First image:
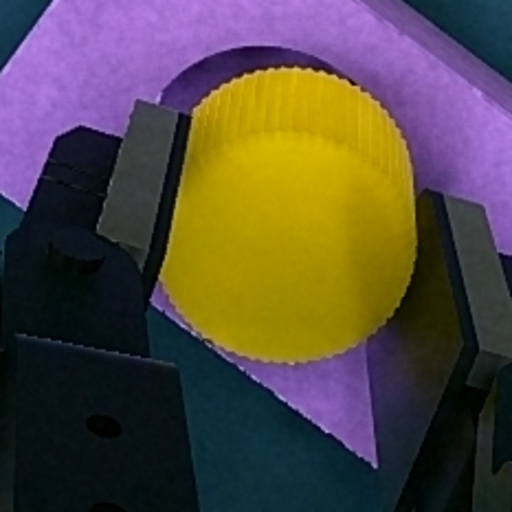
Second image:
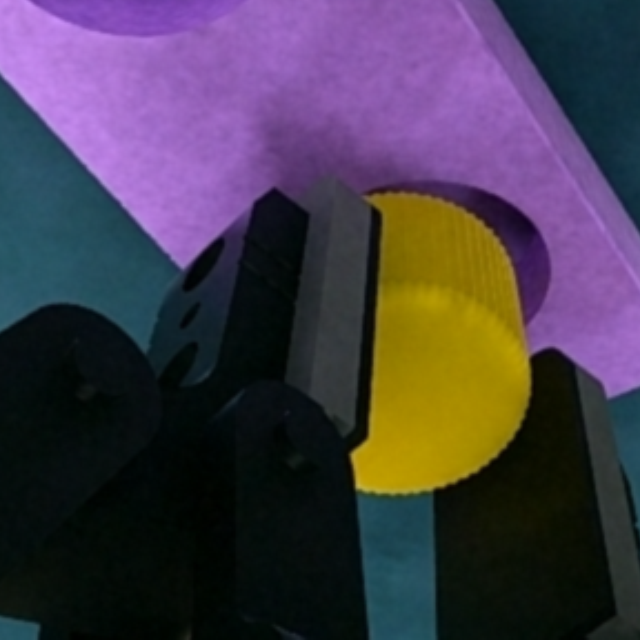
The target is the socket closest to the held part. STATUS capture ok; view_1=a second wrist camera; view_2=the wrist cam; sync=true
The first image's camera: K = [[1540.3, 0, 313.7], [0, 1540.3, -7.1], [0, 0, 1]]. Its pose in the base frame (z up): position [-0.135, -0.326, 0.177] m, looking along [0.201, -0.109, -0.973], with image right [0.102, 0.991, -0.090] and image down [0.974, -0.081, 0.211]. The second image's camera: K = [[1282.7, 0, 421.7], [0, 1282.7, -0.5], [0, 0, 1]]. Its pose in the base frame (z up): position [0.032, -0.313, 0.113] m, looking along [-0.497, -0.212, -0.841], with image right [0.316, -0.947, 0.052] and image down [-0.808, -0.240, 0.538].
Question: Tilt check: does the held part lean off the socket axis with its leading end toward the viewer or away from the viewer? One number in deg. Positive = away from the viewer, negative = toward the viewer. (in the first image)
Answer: -6
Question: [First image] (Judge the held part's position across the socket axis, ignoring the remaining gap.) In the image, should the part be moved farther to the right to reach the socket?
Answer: No
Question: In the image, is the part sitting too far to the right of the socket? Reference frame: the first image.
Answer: Yes
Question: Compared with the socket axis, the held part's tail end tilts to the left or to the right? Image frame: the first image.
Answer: right
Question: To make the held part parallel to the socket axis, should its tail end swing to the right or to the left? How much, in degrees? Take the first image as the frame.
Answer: left, 6°
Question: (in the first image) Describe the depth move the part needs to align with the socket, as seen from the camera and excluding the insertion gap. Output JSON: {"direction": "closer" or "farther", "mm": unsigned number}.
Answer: {"direction": "farther", "mm": 2}
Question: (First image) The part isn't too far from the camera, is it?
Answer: No, it isn't.
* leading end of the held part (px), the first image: (290, 178)
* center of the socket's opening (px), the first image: (264, 172)
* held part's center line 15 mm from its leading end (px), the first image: (285, 239)
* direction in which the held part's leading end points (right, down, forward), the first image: [0.02, -0.34, 0.94]
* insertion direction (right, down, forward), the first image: [0.09, -0.21, 0.97]
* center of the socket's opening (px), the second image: (421, 280)
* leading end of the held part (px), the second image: (395, 293)
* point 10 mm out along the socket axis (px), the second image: (426, 341)
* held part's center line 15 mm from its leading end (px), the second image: (398, 376)
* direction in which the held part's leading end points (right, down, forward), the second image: [-0.04, -0.40, 0.91]
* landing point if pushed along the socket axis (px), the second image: (394, 275)
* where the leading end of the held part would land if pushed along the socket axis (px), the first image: (292, 169)
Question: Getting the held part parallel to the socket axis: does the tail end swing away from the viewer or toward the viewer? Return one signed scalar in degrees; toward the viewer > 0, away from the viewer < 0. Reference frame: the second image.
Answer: -9
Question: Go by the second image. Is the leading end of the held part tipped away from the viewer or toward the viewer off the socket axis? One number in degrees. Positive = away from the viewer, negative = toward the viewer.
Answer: 9
